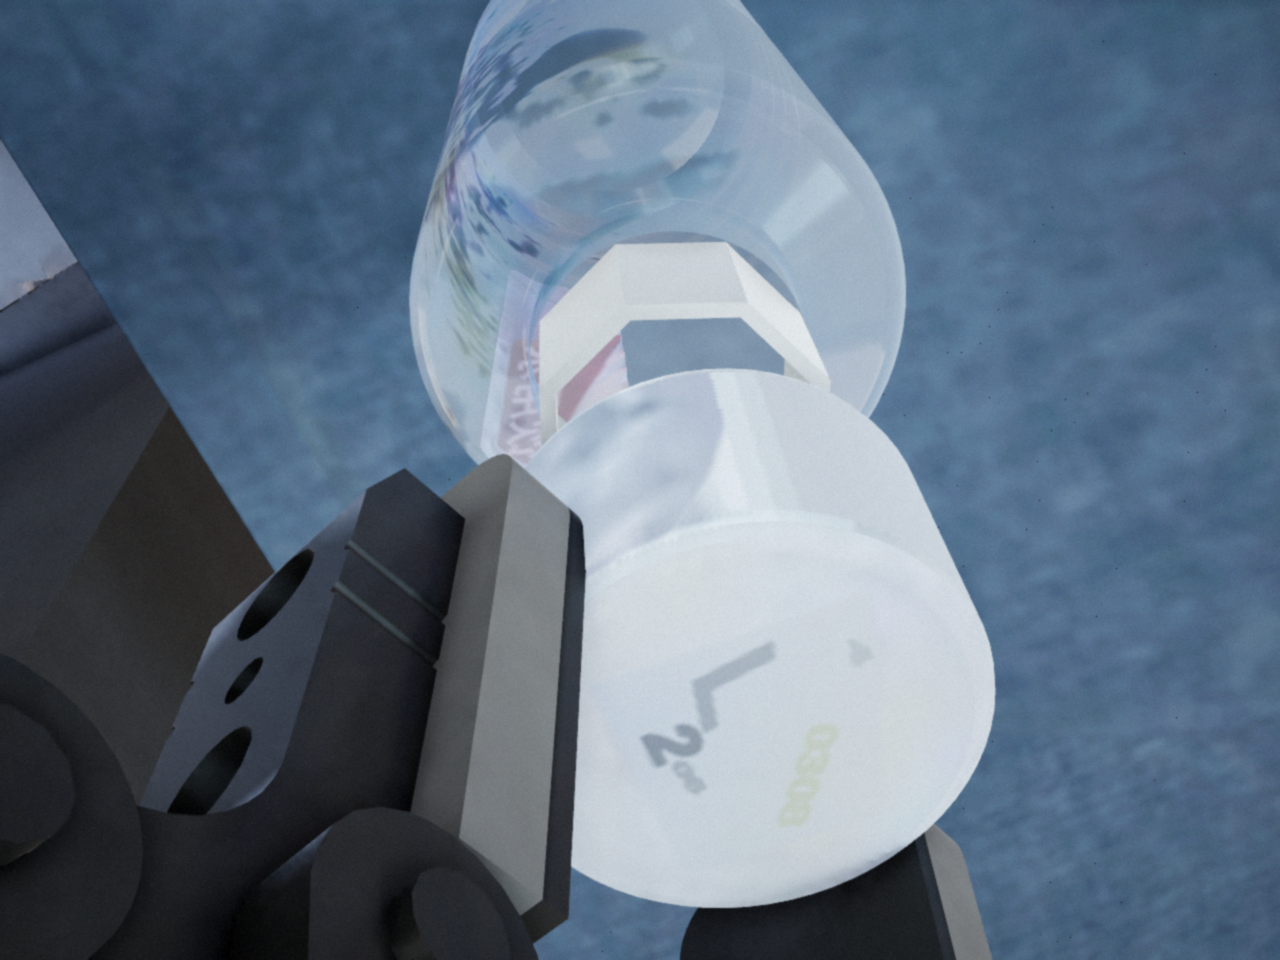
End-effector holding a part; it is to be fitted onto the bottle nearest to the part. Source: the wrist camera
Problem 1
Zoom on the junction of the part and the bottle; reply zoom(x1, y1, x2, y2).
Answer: zoom(280, 190, 970, 880)
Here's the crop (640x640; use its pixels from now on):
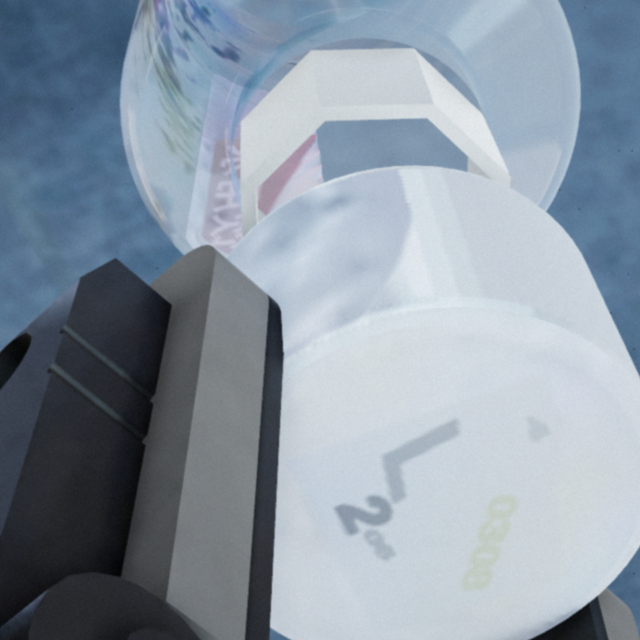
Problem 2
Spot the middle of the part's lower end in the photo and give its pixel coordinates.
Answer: [396, 336]
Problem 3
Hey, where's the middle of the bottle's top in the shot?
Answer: [377, 233]
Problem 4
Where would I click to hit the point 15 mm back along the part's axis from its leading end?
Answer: [422, 451]
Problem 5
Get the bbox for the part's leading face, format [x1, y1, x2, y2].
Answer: [197, 159, 592, 488]
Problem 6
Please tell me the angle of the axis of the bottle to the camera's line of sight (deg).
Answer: 25
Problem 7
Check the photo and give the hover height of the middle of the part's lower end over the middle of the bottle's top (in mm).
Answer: 21
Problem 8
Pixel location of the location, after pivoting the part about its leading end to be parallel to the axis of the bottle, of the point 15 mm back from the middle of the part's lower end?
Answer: [413, 434]
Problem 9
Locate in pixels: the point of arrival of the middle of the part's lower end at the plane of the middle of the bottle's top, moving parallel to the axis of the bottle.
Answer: [377, 231]
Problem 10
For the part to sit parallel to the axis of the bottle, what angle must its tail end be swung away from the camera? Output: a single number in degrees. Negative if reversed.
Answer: -6
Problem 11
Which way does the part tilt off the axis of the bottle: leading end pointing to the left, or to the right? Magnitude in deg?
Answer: 2° left
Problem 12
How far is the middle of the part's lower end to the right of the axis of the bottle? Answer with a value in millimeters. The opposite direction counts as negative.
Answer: 0
